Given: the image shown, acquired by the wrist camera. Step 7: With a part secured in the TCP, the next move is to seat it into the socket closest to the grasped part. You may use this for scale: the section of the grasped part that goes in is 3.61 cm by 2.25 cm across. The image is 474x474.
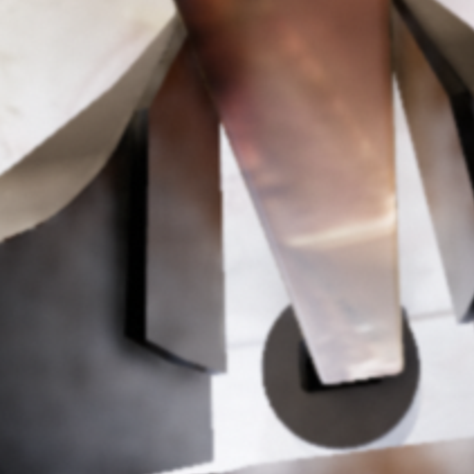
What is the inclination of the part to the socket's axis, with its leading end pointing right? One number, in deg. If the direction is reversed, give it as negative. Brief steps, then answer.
Leading end at (358, 352)
50 mm back along its center line: (350, 312)
If it were straight, that would be at (346, 311)
The difference has a component of 2.8 px right
At about 2.66 px/mm, that's 2.8 / 2.66 = 1.1 mm
Its rear end leans asin(1.1 / 50) = 1° that way, so its leading end points left
=> -1
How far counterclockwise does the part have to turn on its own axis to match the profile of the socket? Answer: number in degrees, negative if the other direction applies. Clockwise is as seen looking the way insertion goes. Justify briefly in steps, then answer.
Across its leading end, its midline runs from (316, 358) to (399, 345)
Matched to the socket, that would run from (316, 357) to (399, 347)
So it's rolled about 2° counterclockwise
=> -2
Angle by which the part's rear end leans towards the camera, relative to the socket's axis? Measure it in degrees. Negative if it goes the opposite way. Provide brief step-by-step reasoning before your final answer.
If it were straight, the part would be seen about 17° from end-on
It's seen about 16° from end-on
Its rear end leans 17 - 16 = 1° closer to the camera, so its leading end points farther from the camera
=> 1
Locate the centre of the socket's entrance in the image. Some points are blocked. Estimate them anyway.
(339, 361)
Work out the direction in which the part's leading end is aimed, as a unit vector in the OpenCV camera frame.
[0.14, 0.60, 0.79]
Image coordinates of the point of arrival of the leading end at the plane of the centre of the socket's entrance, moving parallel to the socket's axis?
(360, 361)
